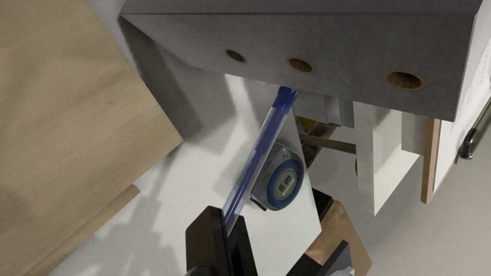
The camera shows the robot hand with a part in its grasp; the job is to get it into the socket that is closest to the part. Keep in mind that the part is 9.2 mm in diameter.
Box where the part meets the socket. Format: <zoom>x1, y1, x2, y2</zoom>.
<zoom>220, 50, 350, 180</zoom>
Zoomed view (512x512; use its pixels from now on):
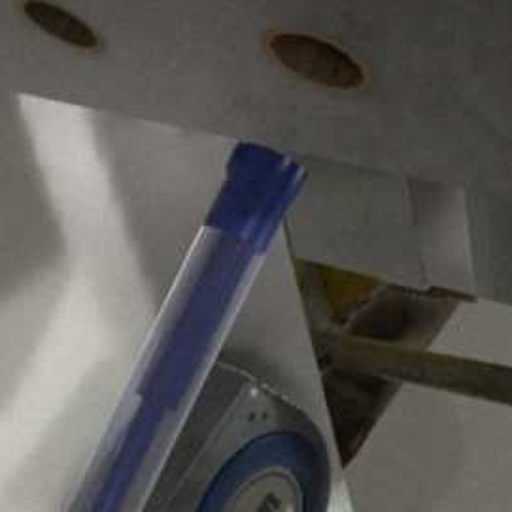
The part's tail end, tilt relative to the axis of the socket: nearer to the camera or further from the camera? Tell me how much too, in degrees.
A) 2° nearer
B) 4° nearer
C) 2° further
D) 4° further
D
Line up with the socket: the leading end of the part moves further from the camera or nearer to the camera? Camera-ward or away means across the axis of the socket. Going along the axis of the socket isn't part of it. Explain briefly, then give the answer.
Leading end at (272, 160), socket at (316, 61)
Gap along the axis ≈ 10.4 mm
Pushed straight in, it lands at (311, 78)
Its miss has a component of 17.4 px further from the camera
Scale that way ≈ 3.66 px/mm
Offset = 17.4 / 3.66 = 4.8 mm
=> nearer
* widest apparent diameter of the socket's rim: 99 px
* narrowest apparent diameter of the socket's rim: 40 px
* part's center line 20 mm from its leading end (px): (194, 321)
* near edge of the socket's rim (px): (325, 42)
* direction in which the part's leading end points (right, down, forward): [0.43, -0.90, -0.01]
